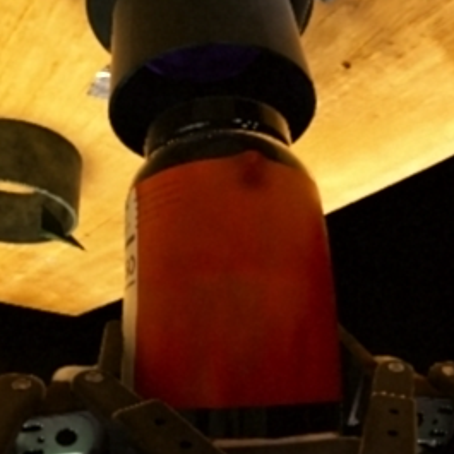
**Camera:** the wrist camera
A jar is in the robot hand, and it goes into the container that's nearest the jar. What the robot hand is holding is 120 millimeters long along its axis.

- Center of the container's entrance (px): (213, 117)
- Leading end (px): (217, 140)
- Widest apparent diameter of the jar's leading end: 143 px
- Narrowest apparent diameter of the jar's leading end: 80 px
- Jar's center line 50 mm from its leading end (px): (225, 262)
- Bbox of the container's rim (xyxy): [112, 45, 312, 169]
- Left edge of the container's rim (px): (115, 127)
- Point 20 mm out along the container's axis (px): (217, 162)
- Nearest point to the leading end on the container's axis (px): (214, 126)
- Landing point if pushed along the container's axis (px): (216, 132)
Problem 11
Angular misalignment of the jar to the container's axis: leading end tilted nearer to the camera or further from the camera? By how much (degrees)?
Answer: Nearer, 1 degree
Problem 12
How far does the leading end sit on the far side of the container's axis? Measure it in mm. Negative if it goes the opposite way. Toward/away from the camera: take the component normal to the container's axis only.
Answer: 9.8
